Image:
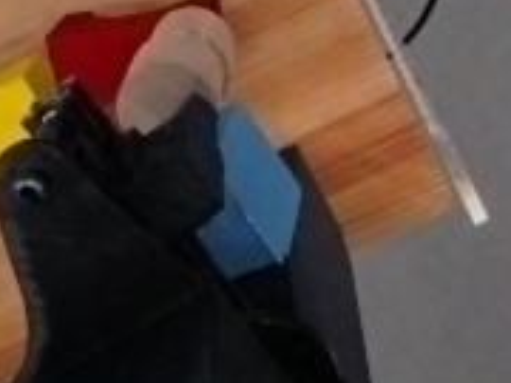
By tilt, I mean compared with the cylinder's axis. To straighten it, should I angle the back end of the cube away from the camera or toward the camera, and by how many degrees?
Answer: Toward the camera, 11 degrees
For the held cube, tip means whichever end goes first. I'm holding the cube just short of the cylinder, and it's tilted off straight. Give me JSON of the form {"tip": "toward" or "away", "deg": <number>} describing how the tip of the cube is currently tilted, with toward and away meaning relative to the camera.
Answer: {"tip": "toward", "deg": 11}
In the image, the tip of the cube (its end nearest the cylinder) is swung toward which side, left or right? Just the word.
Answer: right
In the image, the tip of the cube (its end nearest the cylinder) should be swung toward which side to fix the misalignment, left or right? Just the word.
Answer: left
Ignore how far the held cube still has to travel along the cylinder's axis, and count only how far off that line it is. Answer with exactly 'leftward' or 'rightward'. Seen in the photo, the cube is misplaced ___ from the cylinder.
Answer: rightward
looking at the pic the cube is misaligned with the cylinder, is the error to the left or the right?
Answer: to the right
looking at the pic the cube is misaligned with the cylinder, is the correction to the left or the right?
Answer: to the left
